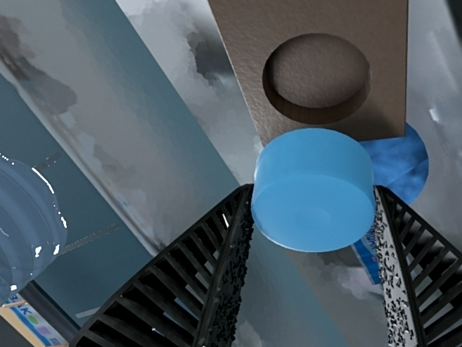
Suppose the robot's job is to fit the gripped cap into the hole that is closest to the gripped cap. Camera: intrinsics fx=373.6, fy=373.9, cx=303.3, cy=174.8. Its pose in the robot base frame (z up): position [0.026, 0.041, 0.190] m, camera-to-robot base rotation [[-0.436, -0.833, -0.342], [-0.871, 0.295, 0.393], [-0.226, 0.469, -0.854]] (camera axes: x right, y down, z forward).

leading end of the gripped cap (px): (314, 174)
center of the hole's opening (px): (316, 83)
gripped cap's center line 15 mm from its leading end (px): (312, 215)
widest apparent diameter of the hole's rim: 110 px
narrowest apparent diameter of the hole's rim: 92 px
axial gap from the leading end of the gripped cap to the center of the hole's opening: 35 mm
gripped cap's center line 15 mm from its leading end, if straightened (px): (313, 218)
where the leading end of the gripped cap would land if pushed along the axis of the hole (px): (315, 97)
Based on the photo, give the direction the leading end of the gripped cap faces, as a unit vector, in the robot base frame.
[0.33, 0.04, -0.94]
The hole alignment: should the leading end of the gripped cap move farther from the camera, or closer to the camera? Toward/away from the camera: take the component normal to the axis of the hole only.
closer
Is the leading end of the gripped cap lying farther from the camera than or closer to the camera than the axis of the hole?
farther
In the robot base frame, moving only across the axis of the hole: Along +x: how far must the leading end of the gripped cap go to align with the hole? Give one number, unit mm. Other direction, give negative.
5
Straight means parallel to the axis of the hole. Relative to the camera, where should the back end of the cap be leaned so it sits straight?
Away from the camera
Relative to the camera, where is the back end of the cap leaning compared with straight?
Toward the camera
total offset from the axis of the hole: 6 mm
